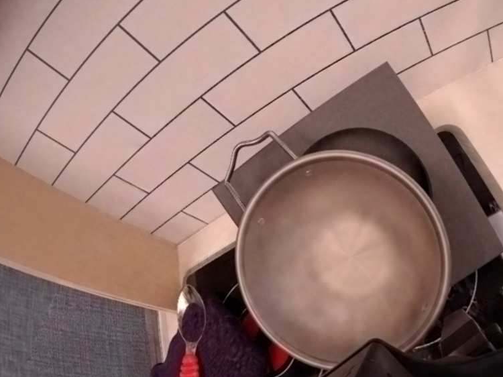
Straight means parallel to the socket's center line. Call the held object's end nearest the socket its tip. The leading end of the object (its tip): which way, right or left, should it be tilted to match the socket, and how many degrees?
Left, 11°
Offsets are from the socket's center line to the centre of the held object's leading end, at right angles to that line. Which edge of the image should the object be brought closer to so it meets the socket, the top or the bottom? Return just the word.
top
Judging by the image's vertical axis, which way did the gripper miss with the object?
Down
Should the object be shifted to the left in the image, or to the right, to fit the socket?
It should be shifted to the right.
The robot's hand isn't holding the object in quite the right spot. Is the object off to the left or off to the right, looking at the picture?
It's off to the left.
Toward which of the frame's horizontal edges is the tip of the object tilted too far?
Toward the bottom edge
